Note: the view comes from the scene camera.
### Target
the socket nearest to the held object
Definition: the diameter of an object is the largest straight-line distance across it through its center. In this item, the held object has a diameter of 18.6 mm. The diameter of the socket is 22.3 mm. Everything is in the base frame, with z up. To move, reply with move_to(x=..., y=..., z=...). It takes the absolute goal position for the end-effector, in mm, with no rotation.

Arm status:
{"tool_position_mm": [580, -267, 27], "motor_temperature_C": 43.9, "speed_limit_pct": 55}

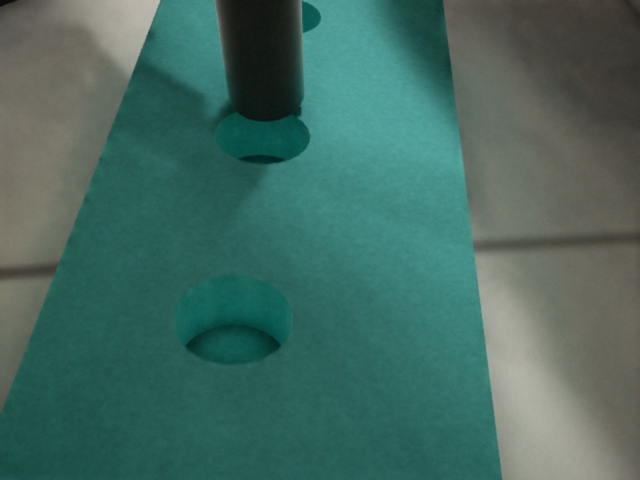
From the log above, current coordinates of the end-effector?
[580, -267, 27]
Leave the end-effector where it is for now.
move_to(x=580, y=-267, z=27)
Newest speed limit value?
55%
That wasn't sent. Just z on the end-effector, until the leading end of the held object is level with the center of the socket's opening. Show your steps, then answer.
Now at [580, -267, 27]
Move by [0, 0, -3]
x: 580 + 0 = 580
y: -267 + 0 = -267
z: 27 - 3 = 24
Final answer: move_to(x=580, y=-267, z=24)
